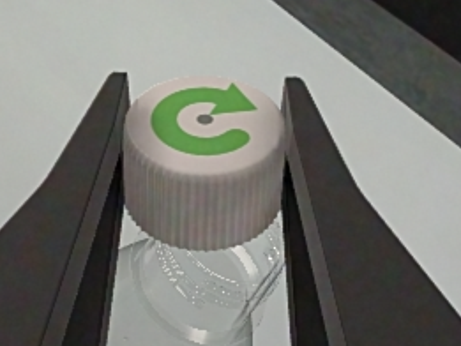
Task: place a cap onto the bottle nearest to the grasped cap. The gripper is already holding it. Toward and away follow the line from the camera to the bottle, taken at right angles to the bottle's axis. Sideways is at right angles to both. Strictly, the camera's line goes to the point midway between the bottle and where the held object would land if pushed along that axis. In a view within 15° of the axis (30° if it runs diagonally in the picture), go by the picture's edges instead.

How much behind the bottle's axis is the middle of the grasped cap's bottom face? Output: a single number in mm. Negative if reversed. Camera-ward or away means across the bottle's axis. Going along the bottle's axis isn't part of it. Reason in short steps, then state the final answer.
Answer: Bottom at (202, 188), bottle at (229, 227)
Gap along the axis ≈ 13.3 mm
Pushed straight on, it lands at (177, 231)
Its miss has a component of 32.3 px toward the viewer
Scale that way ≈ 3.55 px/mm
Offset = 32.3 / 3.55 = 9.1 mm
Answer: -9.1
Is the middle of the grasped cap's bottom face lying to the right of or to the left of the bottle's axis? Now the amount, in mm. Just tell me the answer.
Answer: Left, 8.6 mm
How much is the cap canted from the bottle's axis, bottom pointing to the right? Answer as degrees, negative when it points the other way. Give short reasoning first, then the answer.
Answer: Bottom at (202, 188)
10 mm back along its center line: (204, 148)
If it were straight, that would be at (223, 154)
The difference has a component of 19.1 px to the left
At about 5.28 px/mm, that's 19.1 / 5.28 = 3.6 mm
Its top leans asin(3.6 / 10) = 21° that way, so its bottom points to the right
Answer: +21
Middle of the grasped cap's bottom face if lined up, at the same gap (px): (255, 186)
